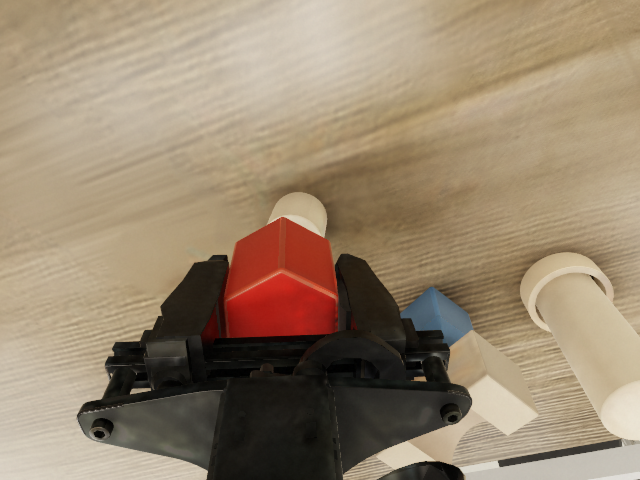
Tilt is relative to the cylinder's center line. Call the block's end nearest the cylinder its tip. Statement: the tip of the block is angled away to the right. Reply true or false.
false
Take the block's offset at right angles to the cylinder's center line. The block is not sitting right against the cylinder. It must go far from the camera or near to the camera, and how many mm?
Far from the camera, by 3.8 mm.
